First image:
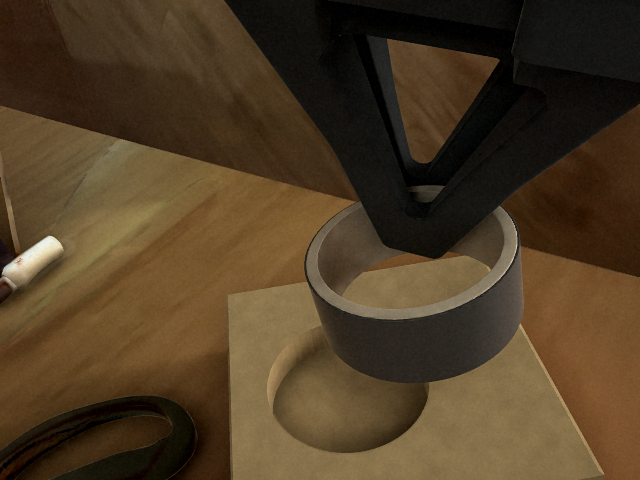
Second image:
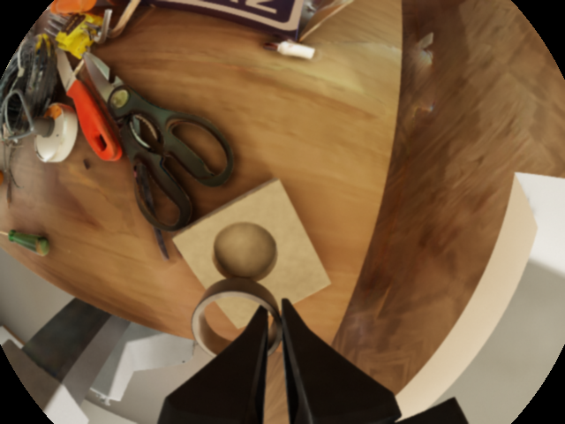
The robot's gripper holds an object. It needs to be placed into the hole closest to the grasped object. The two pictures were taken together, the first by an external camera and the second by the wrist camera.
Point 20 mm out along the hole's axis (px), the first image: [342, 331]
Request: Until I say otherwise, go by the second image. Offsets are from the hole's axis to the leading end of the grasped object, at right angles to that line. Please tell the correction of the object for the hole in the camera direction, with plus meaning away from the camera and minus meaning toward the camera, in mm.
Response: -21 mm
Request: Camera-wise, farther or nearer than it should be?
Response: Farther
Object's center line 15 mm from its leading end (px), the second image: [236, 328]
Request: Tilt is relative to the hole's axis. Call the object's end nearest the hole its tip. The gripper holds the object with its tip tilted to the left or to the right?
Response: The tip is tilted to the right.
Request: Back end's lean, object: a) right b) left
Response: b
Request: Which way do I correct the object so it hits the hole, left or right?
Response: right
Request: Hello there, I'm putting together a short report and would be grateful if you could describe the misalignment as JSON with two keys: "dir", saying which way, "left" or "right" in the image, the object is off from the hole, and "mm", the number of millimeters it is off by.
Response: {"dir": "left", "mm": 1}
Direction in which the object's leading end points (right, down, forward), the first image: [0.24, 0.78, 0.58]
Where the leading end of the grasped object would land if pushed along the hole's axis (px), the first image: [418, 407]
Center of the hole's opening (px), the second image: [244, 254]
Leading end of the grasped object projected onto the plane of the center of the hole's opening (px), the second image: [240, 281]
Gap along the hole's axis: 38 mm
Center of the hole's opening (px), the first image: [347, 380]
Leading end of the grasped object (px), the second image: [238, 314]
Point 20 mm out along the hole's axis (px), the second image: [243, 267]
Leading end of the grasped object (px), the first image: [419, 305]
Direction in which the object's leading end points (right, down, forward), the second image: [-0.13, -0.04, 0.99]
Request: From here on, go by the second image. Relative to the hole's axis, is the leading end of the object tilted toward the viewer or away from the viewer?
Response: Away
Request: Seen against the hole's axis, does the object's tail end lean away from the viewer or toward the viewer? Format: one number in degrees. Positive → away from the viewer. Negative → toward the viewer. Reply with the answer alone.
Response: -8.5
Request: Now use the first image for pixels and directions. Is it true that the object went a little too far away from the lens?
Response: No
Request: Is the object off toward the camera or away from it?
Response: toward
